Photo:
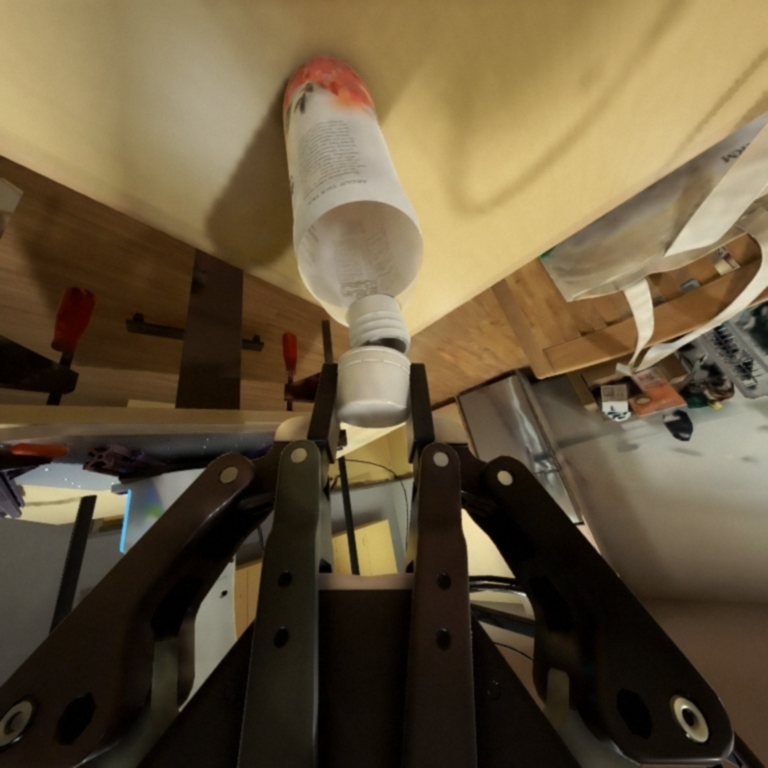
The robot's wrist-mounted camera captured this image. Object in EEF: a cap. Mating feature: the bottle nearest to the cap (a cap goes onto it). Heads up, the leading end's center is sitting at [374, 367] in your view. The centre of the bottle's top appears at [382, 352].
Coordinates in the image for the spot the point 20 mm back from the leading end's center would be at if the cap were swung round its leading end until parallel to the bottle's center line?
[383, 410]
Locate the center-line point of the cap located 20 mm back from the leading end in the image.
[373, 409]
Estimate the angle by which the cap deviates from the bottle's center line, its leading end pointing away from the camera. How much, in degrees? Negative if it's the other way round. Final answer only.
+6
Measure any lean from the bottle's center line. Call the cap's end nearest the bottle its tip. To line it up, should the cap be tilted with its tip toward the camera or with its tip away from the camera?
Tilt it 6° with its tip toward the camera.
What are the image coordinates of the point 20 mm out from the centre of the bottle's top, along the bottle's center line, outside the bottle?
[391, 393]
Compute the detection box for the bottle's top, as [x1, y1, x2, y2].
[354, 335, 409, 366]
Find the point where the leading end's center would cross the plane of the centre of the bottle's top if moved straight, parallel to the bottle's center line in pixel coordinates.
[372, 357]
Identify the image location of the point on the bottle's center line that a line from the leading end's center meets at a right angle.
[384, 362]
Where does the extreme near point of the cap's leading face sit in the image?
[369, 345]
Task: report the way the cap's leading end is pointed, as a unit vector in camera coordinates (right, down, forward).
[0.01, -0.88, 0.48]
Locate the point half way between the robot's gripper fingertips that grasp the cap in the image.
[374, 377]
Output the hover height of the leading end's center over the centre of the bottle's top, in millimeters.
5.4 mm
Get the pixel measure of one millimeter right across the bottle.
2.3
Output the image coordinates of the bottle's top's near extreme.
[379, 336]
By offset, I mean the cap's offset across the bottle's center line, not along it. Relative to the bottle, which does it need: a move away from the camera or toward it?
toward
